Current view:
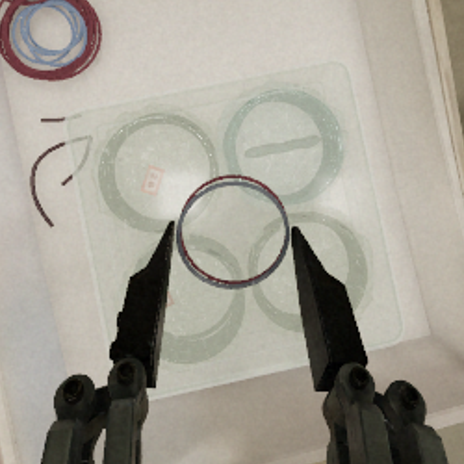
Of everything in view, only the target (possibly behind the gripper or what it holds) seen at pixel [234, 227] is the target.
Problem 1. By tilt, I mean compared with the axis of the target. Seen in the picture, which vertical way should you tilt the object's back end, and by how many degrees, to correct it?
Up, 11°
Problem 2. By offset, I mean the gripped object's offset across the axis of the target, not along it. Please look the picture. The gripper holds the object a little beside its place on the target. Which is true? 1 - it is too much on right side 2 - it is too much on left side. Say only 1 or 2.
2
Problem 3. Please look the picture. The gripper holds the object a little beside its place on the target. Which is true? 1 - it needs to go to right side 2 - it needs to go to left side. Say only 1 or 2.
1
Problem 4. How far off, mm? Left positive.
1.6 mm
